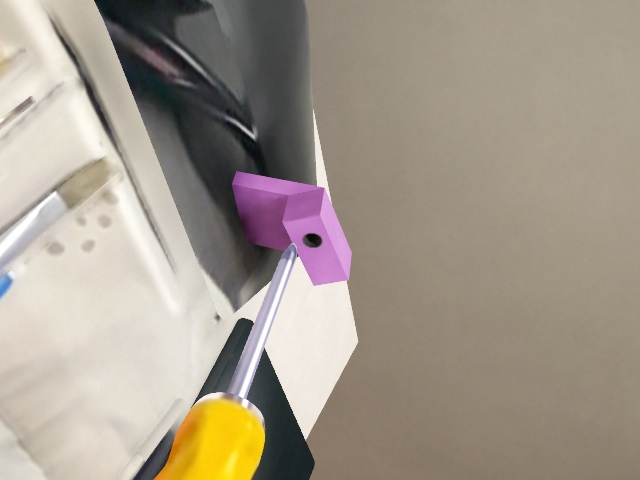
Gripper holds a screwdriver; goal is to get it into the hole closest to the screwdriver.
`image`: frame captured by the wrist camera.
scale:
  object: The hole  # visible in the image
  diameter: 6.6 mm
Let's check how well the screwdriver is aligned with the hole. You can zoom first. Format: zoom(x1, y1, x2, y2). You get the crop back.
zoom(240, 230, 340, 330)
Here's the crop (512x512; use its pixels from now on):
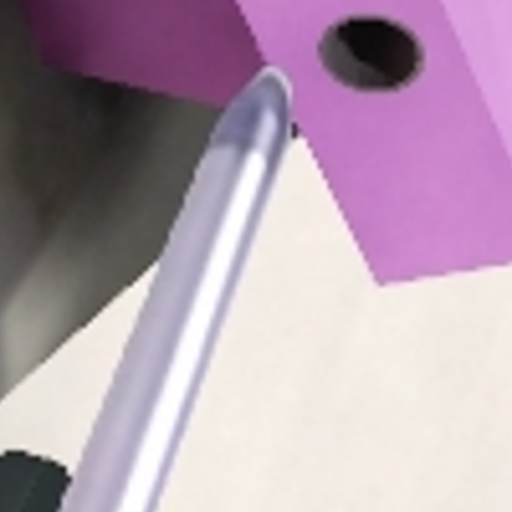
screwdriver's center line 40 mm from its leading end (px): [138, 429]
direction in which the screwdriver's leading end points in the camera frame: [0.17, -0.52, 0.83]
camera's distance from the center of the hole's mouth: 22.7 cm
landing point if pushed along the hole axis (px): [278, 64]
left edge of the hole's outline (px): [325, 45]
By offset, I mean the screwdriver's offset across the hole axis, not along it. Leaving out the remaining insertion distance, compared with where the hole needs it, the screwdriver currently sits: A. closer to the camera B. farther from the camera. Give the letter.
B
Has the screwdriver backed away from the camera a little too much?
Yes
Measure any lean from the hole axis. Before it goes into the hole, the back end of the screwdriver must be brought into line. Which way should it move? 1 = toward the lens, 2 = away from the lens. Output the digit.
2
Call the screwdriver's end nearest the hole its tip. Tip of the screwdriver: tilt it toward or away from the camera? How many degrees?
Toward, 9°
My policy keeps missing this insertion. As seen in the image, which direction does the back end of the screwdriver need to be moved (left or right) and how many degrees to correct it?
Right, 5 degrees
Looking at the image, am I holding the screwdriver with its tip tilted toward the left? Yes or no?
No
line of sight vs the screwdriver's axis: 35°
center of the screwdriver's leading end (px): [275, 79]
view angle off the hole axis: 42°
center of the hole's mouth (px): [371, 54]
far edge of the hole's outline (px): [364, 88]
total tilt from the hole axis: 10°
